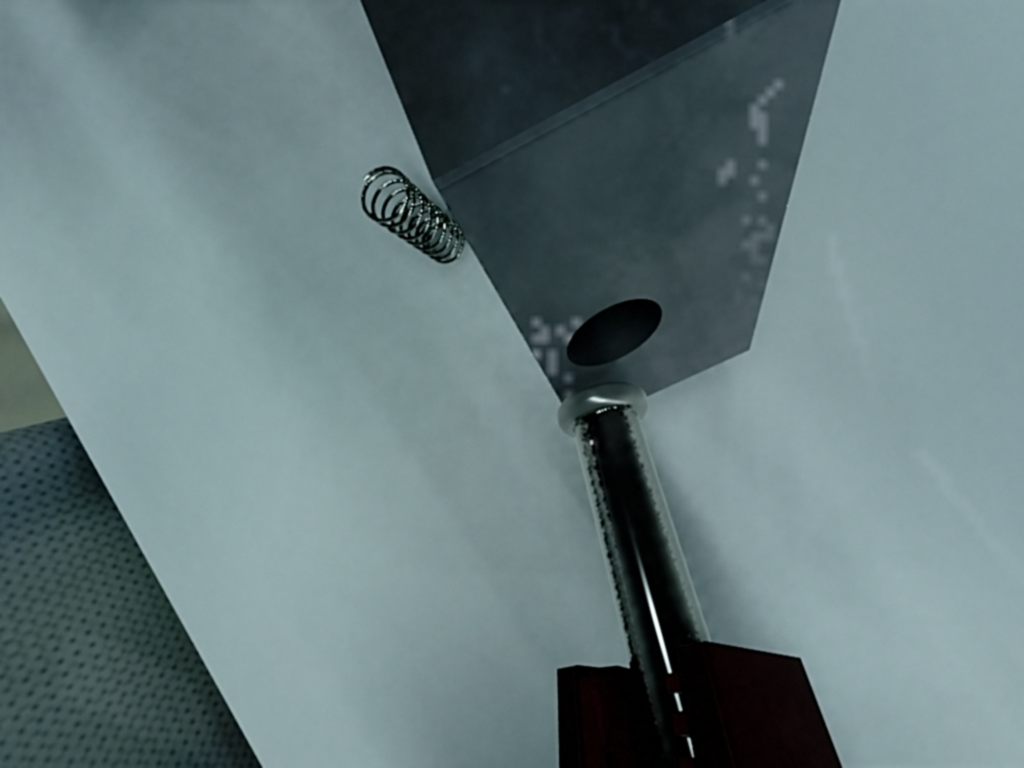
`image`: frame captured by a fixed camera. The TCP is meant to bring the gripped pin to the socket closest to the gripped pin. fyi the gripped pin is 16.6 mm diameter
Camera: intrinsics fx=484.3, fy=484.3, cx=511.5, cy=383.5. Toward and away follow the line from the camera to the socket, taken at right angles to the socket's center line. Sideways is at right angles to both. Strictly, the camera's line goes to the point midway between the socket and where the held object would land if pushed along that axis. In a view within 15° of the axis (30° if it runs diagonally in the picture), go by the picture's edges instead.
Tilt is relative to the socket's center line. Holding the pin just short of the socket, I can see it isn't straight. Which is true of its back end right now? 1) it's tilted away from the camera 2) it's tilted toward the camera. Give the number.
2
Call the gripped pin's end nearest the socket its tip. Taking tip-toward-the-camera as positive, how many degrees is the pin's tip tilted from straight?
-4 degrees
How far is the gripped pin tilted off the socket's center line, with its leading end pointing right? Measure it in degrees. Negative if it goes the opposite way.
9
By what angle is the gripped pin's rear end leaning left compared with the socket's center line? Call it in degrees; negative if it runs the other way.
9
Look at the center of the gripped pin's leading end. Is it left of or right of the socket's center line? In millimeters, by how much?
Left, 7.9 mm
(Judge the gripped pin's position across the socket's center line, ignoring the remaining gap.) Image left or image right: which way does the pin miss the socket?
Image left
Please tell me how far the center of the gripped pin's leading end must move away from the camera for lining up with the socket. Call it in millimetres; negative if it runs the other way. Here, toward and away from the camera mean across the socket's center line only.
-7.3
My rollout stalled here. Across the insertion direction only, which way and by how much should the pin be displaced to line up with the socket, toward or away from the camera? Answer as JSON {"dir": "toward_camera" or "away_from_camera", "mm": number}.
{"dir": "toward_camera", "mm": 7.3}
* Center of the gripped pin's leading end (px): [599, 404]
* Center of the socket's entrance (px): [614, 335]
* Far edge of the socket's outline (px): [623, 356]
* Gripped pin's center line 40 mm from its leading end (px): [668, 648]
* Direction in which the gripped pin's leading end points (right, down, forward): [-0.15, -0.84, 0.51]
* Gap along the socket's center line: 7.4 mm
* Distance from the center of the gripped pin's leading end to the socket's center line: 10.8 mm
